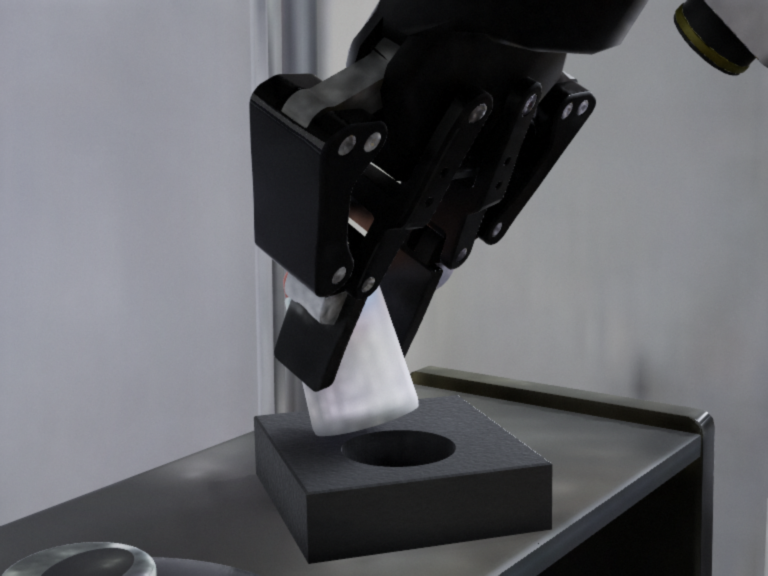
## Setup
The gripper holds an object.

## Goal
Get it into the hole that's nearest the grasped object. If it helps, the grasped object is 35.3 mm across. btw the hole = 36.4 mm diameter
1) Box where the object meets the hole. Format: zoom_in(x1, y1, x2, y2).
zoom_in(270, 230, 570, 530)
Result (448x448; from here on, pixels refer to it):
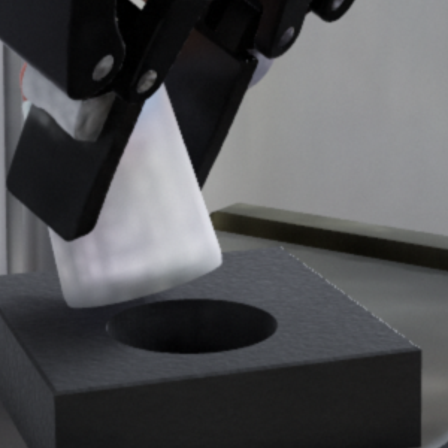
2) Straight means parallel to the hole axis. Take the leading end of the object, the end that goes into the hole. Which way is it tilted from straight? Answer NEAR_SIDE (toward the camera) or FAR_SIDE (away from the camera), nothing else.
NEAR_SIDE
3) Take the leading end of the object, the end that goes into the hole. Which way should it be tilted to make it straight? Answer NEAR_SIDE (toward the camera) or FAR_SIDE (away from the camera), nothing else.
FAR_SIDE
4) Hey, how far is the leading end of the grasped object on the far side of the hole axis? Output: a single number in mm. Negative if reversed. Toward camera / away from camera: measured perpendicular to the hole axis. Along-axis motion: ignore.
+8.8
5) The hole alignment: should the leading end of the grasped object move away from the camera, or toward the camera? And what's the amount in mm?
toward, 8.8 mm
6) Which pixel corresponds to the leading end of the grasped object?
[145, 284]
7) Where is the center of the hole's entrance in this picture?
[191, 325]
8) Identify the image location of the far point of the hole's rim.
[190, 298]
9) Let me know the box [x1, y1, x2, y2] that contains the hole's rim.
[106, 298, 277, 353]
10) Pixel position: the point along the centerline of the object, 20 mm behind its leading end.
[120, 195]
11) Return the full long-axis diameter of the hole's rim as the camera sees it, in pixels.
172 px
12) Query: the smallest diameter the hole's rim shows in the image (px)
55 px
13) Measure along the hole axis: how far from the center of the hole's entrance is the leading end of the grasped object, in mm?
6.4 mm
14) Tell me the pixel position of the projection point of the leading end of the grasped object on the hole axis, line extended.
[191, 296]
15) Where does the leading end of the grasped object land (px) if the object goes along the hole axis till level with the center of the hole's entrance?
[146, 313]
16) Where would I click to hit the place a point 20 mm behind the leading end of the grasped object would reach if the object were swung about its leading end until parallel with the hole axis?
[143, 194]
